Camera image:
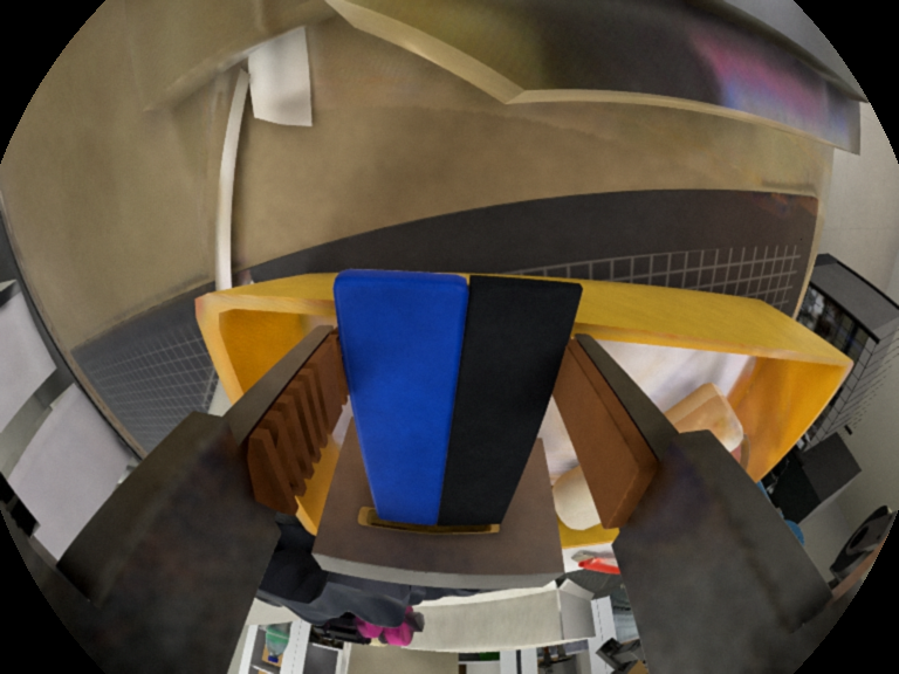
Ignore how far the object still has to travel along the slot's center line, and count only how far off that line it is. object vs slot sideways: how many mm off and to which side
3.8 mm, right

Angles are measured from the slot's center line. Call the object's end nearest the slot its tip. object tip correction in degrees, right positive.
-4

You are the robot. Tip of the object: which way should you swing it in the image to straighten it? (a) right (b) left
b

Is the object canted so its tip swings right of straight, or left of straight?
Right

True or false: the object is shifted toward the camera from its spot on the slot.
False
